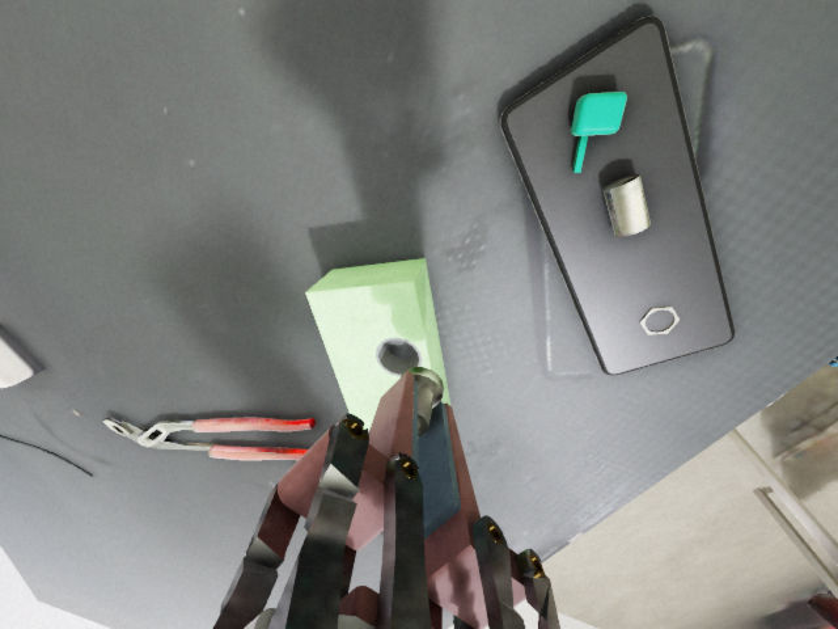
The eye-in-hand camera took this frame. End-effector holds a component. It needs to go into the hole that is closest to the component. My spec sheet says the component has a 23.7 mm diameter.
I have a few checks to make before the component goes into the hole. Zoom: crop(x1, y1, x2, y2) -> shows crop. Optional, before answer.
crop(370, 300, 520, 450)
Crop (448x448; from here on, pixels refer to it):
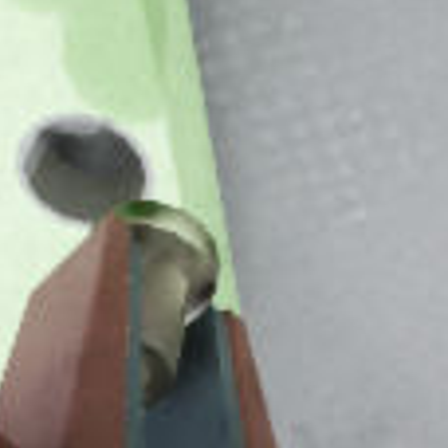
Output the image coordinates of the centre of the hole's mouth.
(83, 172)
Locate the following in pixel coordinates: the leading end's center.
(153, 254)
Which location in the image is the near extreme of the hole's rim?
(98, 122)
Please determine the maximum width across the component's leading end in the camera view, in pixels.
135 px
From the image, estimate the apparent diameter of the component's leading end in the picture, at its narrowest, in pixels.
102 px
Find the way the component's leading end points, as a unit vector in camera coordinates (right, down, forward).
[0.19, -0.46, 0.87]
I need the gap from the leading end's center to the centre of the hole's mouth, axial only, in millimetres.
28.7 mm
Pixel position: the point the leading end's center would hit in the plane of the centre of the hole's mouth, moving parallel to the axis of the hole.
(176, 161)
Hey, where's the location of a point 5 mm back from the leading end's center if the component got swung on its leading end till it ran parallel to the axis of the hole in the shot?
(148, 274)
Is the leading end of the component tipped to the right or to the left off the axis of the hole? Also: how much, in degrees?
Right, 1°
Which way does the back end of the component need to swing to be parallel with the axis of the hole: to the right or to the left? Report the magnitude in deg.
Right, 1°
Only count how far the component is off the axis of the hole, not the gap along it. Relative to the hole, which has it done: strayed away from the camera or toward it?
toward
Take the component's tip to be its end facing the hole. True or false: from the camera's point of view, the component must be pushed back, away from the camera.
True
